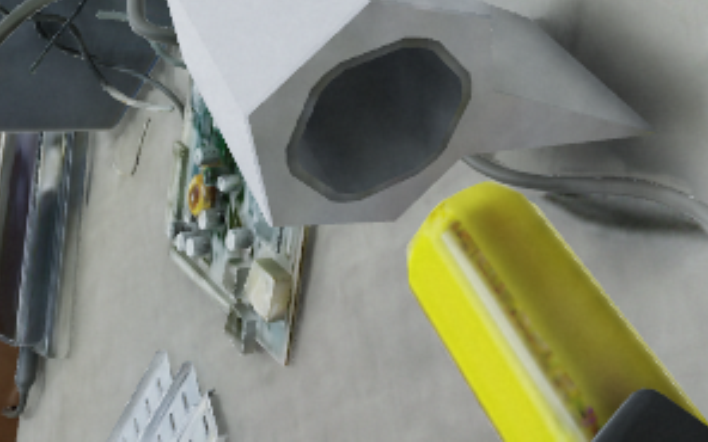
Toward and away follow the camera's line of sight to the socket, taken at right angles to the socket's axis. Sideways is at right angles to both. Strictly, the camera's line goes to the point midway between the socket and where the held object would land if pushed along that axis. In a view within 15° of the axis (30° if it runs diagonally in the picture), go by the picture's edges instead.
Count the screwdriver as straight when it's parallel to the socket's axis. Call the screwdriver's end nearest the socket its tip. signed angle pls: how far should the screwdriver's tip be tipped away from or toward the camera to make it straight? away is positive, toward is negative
+14°
